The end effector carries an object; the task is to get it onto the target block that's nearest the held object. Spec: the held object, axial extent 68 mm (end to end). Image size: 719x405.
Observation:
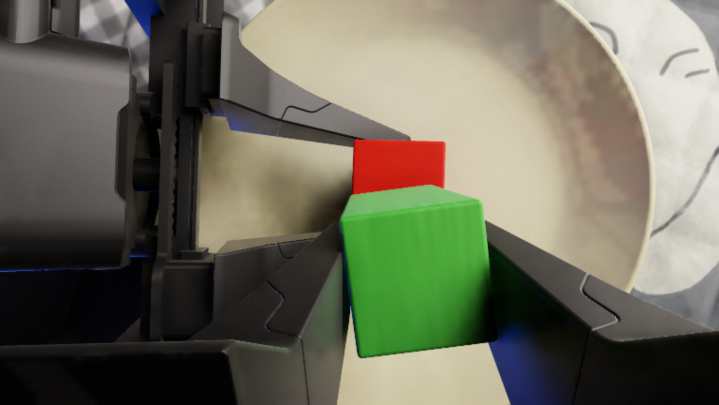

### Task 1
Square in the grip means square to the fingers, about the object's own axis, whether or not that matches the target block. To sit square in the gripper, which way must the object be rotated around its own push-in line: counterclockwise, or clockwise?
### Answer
It must be rotated clockwise, by 6 degrees.
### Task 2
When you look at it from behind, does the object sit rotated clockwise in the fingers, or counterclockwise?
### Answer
counterclockwise
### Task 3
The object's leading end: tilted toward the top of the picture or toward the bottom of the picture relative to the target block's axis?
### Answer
Up
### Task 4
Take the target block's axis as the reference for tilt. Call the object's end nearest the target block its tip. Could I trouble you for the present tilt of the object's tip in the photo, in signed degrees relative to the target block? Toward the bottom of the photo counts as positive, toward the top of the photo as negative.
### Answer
-5°
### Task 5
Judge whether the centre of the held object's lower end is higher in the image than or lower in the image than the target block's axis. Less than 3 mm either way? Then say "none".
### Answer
Lower
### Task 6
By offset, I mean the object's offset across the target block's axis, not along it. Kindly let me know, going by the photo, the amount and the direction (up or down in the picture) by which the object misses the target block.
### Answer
Down, 15 mm
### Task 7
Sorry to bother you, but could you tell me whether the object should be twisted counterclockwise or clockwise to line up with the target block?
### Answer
Clockwise
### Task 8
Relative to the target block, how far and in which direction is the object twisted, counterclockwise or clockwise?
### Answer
It's twisted 9° counterclockwise.
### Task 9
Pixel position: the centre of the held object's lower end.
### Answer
(395, 231)
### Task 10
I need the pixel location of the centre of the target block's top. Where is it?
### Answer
(397, 186)
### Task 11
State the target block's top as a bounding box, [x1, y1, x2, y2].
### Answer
[349, 138, 446, 235]
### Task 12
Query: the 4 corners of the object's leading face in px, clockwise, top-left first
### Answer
(349, 195), (431, 184), (441, 267), (360, 277)
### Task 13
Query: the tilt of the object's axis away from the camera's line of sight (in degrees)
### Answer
9
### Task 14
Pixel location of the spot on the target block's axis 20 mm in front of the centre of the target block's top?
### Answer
(395, 183)
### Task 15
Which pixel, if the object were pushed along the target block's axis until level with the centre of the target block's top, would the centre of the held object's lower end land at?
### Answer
(396, 230)
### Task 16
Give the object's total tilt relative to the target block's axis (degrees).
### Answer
8
